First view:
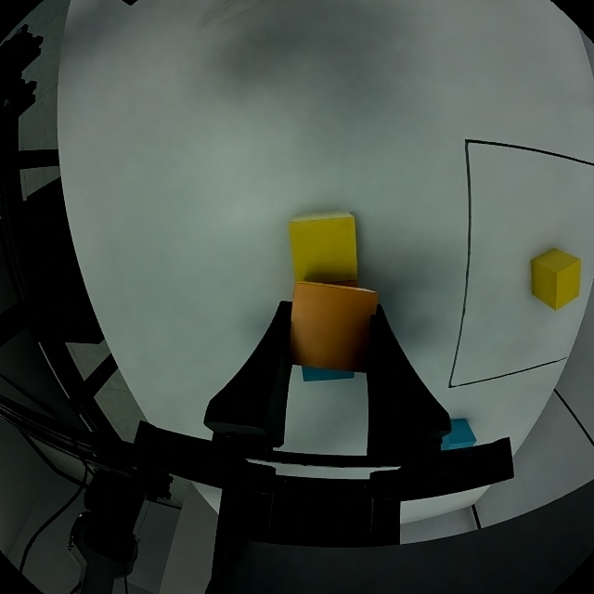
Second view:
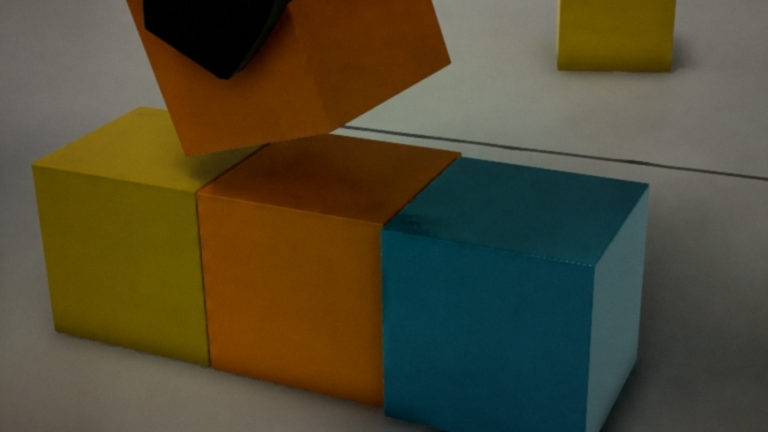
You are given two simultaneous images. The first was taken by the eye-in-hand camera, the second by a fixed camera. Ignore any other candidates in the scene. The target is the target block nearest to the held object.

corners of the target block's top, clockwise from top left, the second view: (194, 192), (292, 127), (463, 151), (384, 224)
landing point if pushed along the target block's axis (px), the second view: (321, 170)
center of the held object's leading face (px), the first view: (328, 316)
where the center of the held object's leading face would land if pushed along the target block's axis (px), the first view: (327, 307)
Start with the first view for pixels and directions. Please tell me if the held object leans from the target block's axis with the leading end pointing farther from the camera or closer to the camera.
farther
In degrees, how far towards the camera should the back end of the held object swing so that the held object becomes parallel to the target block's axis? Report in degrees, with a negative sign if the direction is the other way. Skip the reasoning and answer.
-19
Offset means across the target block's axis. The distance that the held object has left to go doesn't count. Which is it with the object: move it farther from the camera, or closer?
Move it farther from the camera, 3 mm.
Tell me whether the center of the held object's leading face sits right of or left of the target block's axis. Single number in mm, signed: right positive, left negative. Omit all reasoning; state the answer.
0
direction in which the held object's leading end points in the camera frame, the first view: [0.08, -0.08, 0.99]
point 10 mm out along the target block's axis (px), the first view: (329, 318)
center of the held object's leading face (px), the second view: (319, 110)
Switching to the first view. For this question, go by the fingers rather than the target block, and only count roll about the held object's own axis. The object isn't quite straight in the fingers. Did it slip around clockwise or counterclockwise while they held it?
It slipped around clockwise, 5 degrees.
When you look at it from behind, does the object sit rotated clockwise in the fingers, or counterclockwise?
clockwise
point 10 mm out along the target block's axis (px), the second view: (332, 124)
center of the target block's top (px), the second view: (333, 171)
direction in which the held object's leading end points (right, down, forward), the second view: [0.31, 0.92, 0.25]
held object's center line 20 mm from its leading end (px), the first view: (330, 322)
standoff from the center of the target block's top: 13 mm
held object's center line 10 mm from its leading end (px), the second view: (302, 62)
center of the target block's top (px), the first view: (328, 311)
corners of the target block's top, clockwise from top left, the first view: (294, 285), (357, 280), (358, 334), (301, 339)
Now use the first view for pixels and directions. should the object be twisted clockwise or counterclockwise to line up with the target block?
counterclockwise
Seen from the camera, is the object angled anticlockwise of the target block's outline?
No
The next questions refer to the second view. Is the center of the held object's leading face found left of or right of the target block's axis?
left
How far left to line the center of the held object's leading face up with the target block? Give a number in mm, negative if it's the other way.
-2
